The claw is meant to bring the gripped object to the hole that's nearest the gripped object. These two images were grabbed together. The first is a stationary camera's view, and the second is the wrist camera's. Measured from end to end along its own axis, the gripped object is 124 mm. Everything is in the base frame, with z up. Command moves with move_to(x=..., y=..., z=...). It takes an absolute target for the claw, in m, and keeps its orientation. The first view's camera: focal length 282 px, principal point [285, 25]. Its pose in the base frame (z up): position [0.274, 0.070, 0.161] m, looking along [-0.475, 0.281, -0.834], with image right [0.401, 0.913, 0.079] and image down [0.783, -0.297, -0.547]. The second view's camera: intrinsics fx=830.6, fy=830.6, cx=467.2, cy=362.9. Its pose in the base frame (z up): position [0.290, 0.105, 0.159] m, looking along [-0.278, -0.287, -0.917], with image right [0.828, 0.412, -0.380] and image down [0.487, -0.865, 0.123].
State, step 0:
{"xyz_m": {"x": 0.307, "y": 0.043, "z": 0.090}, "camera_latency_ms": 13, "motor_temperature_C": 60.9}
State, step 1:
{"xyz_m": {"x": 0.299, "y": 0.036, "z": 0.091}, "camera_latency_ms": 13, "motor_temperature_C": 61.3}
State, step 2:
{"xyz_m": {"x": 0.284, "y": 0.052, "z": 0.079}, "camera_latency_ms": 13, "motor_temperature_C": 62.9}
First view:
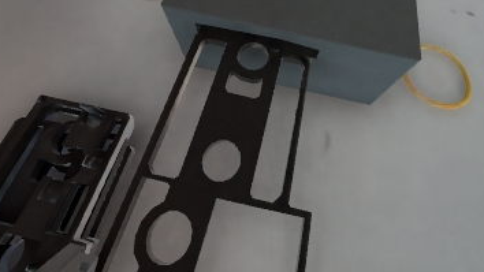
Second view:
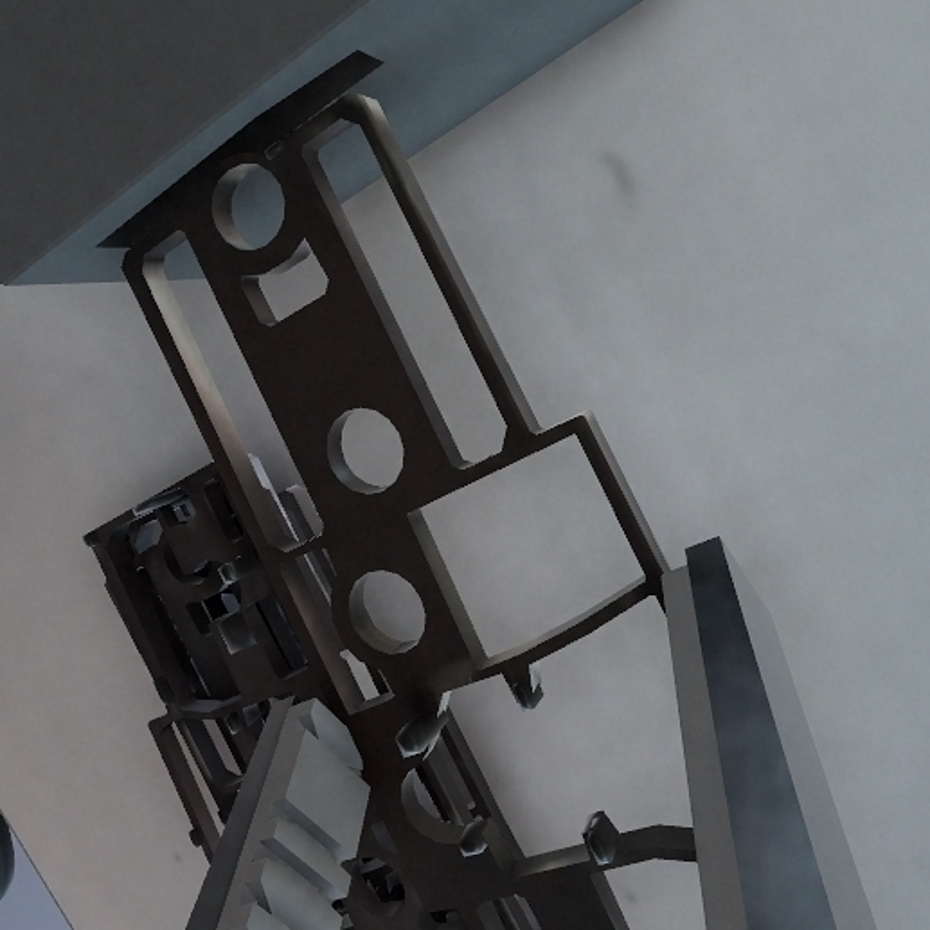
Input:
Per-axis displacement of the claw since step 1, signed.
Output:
{"x": -0.015, "y": 0.016, "z": -0.012}

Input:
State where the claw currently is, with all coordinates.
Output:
{"x": 0.284, "y": 0.052, "z": 0.079}

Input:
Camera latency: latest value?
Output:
13 ms

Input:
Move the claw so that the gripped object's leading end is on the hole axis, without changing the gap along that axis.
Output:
move_to(x=0.284, y=0.052, z=0.079)
